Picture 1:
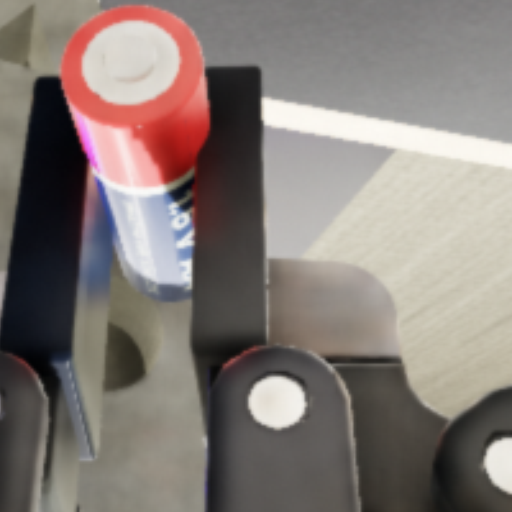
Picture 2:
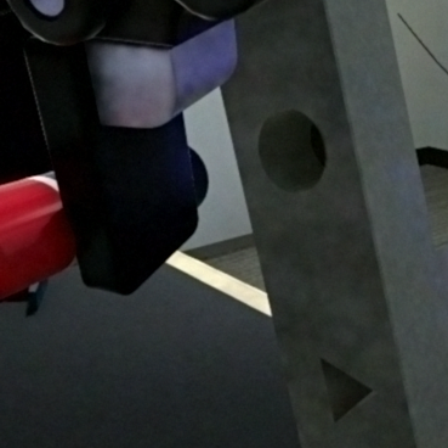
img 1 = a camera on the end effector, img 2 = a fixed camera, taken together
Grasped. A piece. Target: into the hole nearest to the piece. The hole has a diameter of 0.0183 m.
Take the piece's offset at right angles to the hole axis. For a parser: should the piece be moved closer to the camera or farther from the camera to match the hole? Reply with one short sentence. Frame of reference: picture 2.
It should be moved closer to the camera.
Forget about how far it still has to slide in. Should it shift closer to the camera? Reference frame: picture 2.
Yes
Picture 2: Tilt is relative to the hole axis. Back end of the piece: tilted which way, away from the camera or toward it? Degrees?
Toward the camera, 14°
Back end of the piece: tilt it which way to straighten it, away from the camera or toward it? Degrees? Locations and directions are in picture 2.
Away from the camera, 14°
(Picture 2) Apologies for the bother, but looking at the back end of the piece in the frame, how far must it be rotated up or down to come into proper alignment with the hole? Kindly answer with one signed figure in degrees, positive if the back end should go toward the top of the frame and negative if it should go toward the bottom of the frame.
+3°
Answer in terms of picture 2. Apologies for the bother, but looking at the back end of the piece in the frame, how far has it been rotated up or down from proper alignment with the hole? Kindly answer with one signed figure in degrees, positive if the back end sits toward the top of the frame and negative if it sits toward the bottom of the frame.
-3°
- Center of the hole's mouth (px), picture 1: (104, 331)
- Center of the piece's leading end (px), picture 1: (172, 254)
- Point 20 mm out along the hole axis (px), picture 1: (120, 281)
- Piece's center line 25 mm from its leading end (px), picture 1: (154, 172)
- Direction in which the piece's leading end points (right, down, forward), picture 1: [0.08, 0.53, 0.84]
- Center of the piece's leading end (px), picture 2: (177, 177)
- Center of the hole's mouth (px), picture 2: (291, 151)
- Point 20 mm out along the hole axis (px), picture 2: (226, 168)
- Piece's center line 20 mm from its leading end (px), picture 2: (108, 201)
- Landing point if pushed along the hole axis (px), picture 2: (268, 154)
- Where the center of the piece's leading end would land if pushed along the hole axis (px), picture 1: (144, 323)
